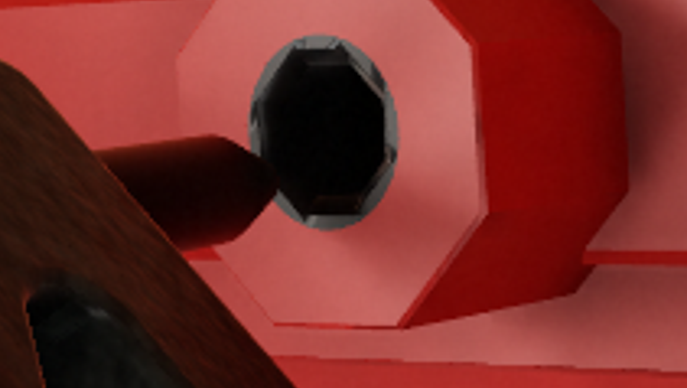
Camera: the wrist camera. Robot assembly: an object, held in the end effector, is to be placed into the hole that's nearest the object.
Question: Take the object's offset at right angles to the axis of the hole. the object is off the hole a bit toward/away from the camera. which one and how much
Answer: away, 3.2 mm
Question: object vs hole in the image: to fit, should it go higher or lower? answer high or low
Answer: high
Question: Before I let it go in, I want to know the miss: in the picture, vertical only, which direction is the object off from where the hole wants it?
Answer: Down
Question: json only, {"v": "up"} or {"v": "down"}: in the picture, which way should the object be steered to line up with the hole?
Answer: {"v": "up"}
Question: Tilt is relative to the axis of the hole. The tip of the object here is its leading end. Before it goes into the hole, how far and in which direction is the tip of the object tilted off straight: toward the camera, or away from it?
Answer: 14° away from the camera
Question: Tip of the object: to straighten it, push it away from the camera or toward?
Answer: Toward
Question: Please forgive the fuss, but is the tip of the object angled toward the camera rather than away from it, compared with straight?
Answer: No
